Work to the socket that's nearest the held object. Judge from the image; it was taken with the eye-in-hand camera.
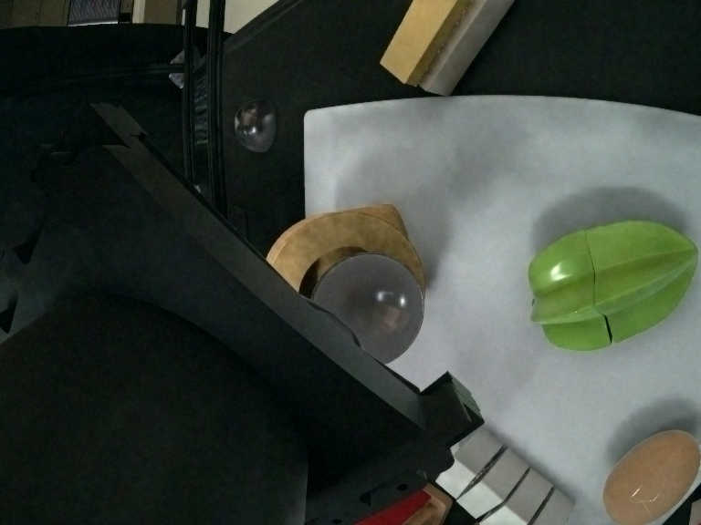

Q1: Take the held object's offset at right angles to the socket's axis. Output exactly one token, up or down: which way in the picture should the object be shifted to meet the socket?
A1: up
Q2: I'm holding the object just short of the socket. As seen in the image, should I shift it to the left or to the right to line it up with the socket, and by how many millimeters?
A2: To the left, 2.2 mm
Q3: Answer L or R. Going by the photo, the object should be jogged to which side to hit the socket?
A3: L
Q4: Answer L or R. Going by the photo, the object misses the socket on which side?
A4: R
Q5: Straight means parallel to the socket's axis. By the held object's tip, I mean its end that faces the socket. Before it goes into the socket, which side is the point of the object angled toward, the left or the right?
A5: It's angled toward the right.
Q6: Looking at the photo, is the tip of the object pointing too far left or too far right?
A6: It's pointing too far right.
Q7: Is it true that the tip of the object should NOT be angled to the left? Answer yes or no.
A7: no
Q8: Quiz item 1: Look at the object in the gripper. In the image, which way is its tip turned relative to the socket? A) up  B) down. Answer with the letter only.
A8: B
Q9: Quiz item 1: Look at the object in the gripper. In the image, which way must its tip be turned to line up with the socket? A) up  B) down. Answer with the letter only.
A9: A
